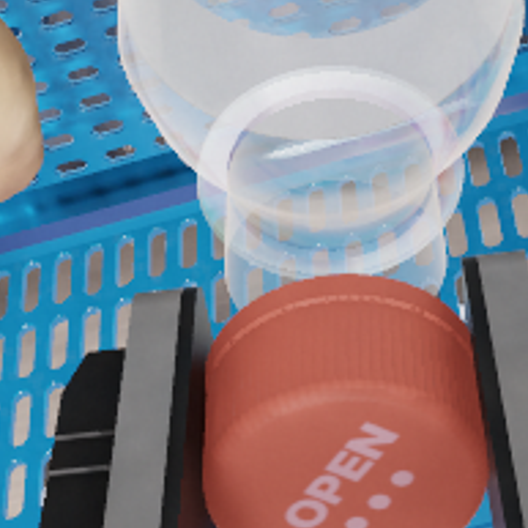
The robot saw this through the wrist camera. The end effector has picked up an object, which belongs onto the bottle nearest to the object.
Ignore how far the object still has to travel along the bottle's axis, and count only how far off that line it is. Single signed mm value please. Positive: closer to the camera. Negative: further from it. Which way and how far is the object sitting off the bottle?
-3
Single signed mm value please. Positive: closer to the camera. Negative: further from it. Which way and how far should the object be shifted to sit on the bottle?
3
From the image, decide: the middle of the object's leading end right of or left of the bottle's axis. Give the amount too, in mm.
0 mm
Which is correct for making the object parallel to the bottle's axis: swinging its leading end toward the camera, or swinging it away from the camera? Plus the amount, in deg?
away, 1°
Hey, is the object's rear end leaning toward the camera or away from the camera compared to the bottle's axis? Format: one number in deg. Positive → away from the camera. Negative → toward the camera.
1
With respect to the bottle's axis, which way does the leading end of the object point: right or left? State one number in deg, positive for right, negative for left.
1
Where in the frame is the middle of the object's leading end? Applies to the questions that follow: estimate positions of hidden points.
[342, 374]
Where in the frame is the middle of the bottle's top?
[331, 181]
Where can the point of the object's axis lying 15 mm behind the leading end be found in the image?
[347, 492]
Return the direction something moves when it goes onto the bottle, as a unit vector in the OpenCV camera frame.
[-0.09, -0.48, 0.87]
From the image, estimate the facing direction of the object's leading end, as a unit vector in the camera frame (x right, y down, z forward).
[-0.08, -0.49, 0.87]
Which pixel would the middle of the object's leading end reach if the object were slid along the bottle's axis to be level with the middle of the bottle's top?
[332, 204]
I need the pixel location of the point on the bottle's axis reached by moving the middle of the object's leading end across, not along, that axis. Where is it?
[340, 350]
